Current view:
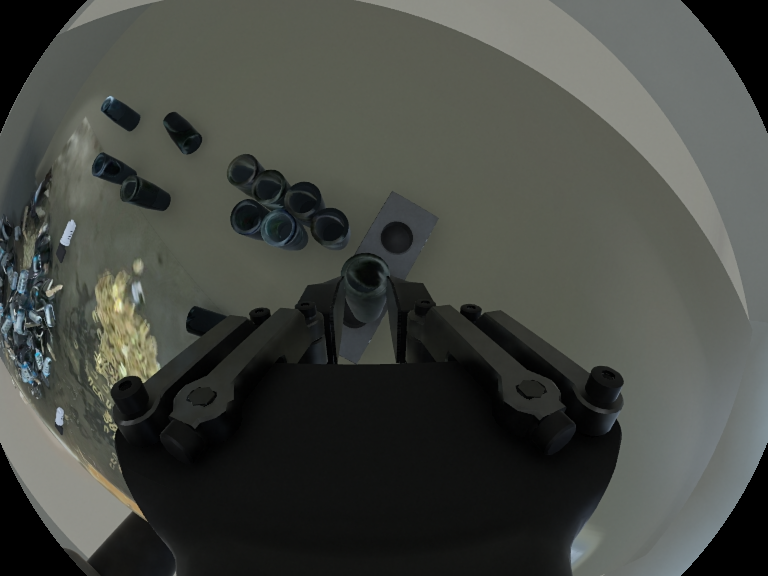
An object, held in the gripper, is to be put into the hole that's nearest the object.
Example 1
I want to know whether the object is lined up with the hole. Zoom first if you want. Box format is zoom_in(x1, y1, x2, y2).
zoom_in(270, 220, 430, 380)
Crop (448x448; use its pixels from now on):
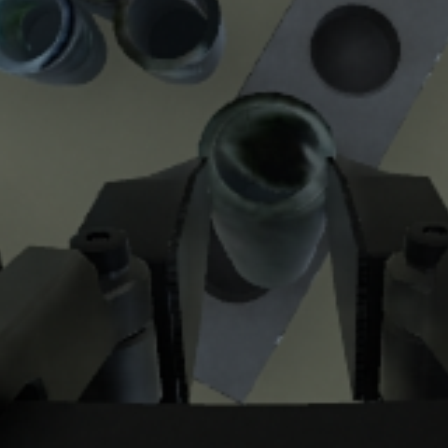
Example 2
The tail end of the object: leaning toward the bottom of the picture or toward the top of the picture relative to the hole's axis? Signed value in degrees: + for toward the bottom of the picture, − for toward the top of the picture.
-24
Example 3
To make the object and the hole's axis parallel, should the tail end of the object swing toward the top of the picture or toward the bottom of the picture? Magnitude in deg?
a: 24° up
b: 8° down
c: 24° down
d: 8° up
c
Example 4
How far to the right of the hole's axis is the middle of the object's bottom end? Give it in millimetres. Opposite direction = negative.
8.3
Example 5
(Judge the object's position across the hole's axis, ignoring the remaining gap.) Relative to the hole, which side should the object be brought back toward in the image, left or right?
Left
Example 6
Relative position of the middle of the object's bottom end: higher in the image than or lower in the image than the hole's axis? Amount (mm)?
Higher, 2.8 mm
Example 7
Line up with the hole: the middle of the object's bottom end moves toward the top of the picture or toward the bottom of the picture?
Down
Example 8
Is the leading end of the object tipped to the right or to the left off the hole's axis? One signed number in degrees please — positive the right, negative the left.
1
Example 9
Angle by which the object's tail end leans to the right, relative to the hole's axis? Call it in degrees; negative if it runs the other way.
-1
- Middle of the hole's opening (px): (236, 258)
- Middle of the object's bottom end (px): (271, 249)
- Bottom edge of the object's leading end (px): (271, 289)
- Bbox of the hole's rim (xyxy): [190, 212, 282, 303]
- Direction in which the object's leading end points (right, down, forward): [-0.04, 0.39, 0.92]
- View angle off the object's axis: 19°
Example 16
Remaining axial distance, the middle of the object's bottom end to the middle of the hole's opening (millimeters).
Can't tell exactly from nearly end-on: about 3 to 24 mm. A look from the side would settle it.
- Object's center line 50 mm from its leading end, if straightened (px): (274, 279)
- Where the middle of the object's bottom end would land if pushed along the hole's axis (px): (271, 246)
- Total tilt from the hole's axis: 24°
